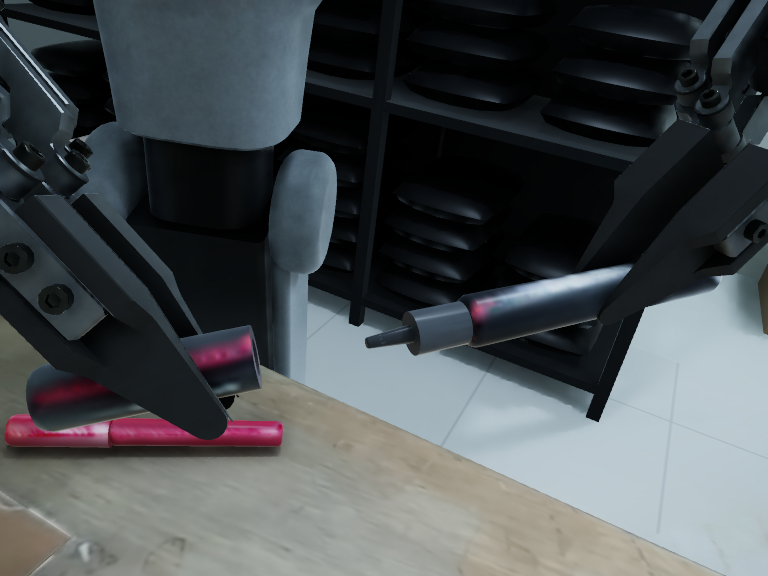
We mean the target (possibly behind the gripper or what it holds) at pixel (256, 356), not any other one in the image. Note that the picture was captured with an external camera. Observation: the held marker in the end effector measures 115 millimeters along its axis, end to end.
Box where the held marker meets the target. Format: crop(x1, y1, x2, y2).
crop(170, 200, 490, 520)
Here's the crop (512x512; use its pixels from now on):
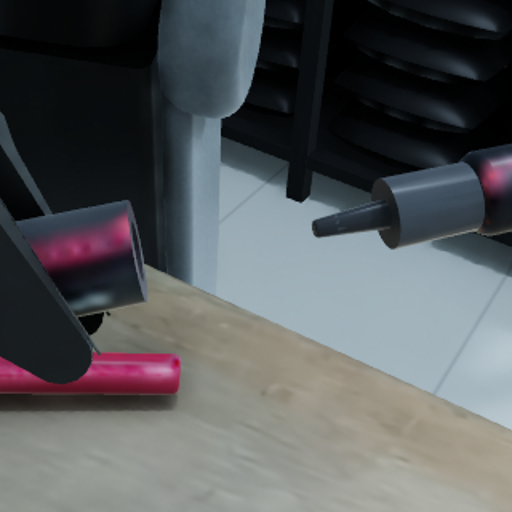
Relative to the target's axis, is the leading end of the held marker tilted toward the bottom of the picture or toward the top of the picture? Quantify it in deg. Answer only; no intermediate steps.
Down, 1°
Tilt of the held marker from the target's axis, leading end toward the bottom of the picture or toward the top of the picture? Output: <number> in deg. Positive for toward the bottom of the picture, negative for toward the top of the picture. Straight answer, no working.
1
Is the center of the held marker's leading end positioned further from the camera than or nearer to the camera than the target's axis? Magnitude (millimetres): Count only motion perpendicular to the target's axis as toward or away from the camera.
Can't tell exactly from this view: somewhere between 0.0 mm and 11.0 mm further. I'd look again from closer, or from another side.
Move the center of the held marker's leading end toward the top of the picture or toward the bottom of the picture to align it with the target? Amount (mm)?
Up, 2.0 mm
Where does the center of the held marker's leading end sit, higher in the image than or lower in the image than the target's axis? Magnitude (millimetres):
Lower, 2.0 mm
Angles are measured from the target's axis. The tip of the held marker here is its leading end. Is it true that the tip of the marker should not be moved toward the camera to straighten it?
Yes
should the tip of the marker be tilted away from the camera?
yes
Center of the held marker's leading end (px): [314, 229]
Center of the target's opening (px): [137, 251]
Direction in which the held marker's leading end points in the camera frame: [-0.93, 0.17, -0.33]
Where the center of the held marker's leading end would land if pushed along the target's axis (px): [143, 263]
